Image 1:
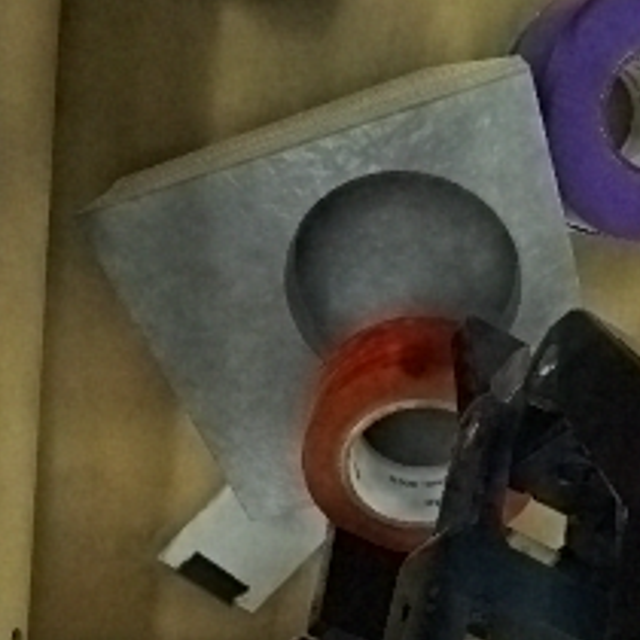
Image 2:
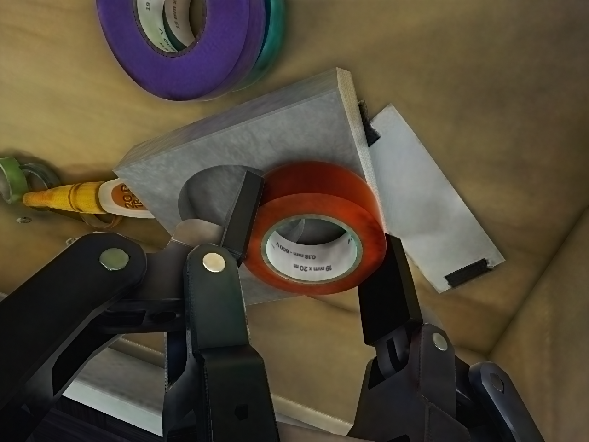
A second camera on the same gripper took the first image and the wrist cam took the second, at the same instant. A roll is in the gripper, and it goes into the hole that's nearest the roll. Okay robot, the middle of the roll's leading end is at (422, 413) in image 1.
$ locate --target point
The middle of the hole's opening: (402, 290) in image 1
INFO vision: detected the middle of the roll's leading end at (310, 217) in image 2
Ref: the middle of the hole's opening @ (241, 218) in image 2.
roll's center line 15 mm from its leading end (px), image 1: (421, 453)
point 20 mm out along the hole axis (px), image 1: (397, 332)
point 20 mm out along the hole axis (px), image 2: (231, 253)
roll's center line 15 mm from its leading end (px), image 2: (310, 245)
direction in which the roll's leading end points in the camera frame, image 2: [0.05, -0.67, 0.74]
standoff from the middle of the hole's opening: 5.1 mm
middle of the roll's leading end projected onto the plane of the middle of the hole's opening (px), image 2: (311, 208)
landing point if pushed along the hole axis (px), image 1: (423, 401)

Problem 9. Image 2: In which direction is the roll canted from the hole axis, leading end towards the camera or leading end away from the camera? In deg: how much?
0 deg

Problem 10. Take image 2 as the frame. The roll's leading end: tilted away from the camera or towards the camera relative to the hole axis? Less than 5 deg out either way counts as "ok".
ok

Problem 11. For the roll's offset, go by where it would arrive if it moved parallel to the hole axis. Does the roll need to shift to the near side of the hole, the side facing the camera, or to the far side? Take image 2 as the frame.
far

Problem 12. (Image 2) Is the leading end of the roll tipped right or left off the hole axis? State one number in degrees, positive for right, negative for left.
-1

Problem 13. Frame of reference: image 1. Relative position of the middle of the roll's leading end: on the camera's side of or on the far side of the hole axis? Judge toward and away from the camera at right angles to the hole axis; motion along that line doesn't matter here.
far side

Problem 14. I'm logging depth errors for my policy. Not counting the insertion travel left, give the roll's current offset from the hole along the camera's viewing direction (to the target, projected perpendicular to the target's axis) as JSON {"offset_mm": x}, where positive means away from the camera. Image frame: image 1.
{"offset_mm": 29.4}
